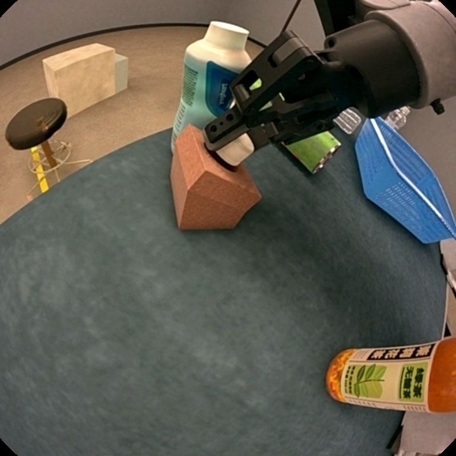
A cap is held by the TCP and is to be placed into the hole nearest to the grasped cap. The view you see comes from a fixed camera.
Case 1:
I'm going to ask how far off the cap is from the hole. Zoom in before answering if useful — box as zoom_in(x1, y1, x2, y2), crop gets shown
zoom_in(160, 110, 260, 210)
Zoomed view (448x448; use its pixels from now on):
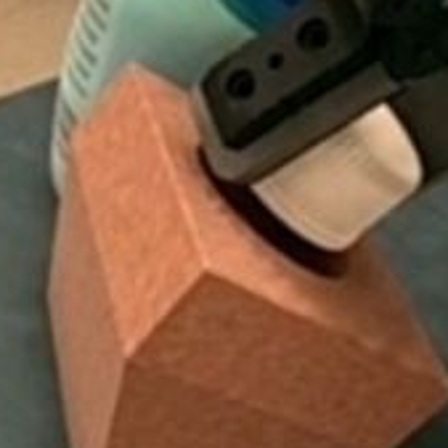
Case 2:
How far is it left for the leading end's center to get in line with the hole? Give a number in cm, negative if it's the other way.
-0.37
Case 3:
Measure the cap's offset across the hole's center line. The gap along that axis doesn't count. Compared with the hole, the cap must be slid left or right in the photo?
Right
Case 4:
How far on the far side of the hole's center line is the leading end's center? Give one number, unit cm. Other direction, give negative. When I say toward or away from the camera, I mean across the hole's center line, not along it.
0.24
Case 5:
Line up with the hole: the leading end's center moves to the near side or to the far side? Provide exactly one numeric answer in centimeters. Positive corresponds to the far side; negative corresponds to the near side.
-0.24
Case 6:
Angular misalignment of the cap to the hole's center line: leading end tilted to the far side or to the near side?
far side
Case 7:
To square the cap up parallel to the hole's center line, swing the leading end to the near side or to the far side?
near side
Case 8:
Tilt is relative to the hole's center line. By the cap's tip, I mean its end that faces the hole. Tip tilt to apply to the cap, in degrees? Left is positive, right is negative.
-7°
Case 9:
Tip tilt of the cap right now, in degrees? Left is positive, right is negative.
+7°
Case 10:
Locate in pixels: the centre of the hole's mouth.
(275, 206)
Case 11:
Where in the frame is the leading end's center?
(284, 171)
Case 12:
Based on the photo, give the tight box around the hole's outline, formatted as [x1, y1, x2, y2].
[196, 139, 349, 279]
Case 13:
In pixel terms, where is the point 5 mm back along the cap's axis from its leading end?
(301, 157)
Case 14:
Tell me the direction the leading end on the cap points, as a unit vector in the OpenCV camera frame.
[-0.73, 0.45, 0.51]
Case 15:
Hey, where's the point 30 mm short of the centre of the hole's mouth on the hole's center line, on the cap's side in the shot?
(376, 103)
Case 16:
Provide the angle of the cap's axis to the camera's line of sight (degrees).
71°
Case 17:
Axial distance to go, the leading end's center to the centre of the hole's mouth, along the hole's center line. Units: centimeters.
0.61 cm
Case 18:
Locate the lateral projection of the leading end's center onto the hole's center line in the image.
(295, 186)
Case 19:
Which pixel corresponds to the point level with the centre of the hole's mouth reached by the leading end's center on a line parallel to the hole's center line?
(264, 192)
